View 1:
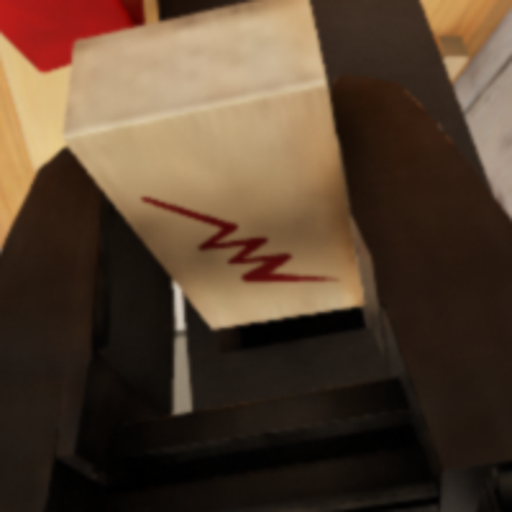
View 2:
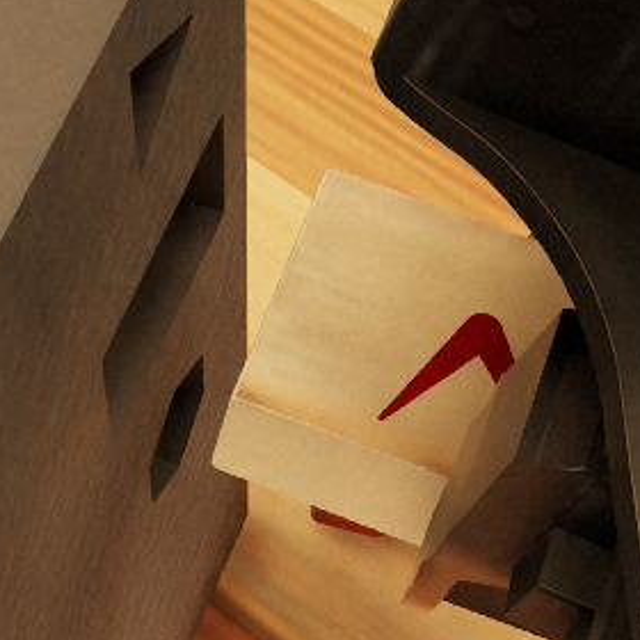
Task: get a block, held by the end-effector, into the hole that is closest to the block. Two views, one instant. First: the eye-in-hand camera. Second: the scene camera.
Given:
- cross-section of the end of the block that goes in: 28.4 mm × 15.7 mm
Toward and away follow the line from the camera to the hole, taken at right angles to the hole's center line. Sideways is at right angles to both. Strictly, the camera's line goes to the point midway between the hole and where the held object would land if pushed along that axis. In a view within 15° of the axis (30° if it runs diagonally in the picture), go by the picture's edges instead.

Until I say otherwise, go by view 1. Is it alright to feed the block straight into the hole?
Not yet. Tilt the block's rear end 7° toward the camera, pivoting on its leading end. Then guide it straight in.

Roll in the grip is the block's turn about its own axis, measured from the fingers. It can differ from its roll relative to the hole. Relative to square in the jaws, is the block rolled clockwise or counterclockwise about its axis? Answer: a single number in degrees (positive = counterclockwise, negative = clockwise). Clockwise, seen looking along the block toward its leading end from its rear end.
-2
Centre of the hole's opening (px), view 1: [288, 295]
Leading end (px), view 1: [282, 280]
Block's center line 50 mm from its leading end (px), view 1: [216, 119]
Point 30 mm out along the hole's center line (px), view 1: [267, 247]
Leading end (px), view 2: [265, 315]
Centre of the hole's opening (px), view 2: [167, 281]
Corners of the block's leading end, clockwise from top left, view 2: [323, 163], [300, 245], [208, 466], [226, 393]
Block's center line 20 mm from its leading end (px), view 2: [460, 387]
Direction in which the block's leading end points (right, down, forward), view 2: [-0.91, -0.35, 0.21]
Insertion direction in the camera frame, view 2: [-0.89, -0.31, 0.32]
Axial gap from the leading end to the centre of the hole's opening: 10.5 mm
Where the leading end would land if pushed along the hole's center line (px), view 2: [166, 283]
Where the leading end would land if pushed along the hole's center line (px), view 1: [289, 295]
